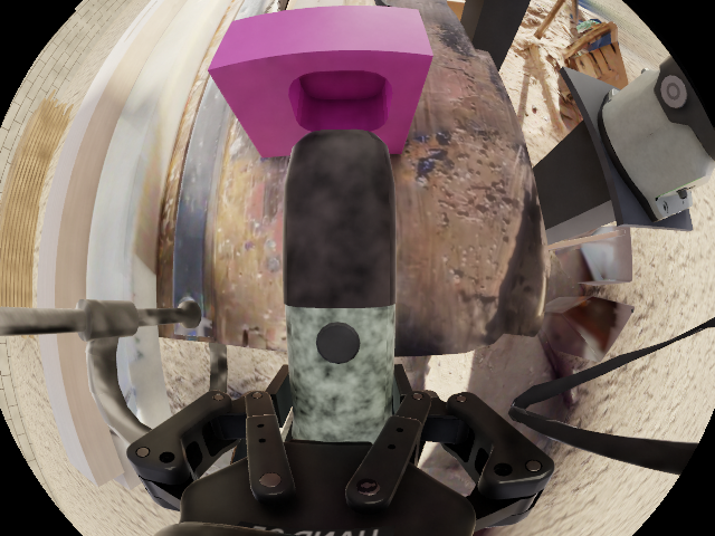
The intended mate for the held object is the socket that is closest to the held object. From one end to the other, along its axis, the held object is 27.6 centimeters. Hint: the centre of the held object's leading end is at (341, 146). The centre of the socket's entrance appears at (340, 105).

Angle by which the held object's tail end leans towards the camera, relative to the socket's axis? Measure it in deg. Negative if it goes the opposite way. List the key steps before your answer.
If it were straight, the held object would be seen about 57° from end-on
It's seen about 65° from end-on
Its tail end leans 65 - 57 = 8° away from the camera, so its leading end points towards the camera
=> -8

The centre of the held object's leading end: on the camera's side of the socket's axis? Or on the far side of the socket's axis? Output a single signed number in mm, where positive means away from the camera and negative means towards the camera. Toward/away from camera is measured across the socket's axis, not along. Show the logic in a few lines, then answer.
Leading end at (341, 146), socket at (340, 105)
Gap along the axis ≈ 32.6 mm
Pushed straight in, it lands at (342, 105)
Its miss has a component of 0.8 px towards the camera
Scale that way ≈ 0.99 px/mm
Offset = 0.8 / 0.99 = 0.8 mm
=> -0.8

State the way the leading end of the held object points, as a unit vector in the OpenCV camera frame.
[0.00, -1.00, -0.02]

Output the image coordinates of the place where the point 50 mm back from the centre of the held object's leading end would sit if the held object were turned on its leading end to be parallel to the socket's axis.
(340, 229)
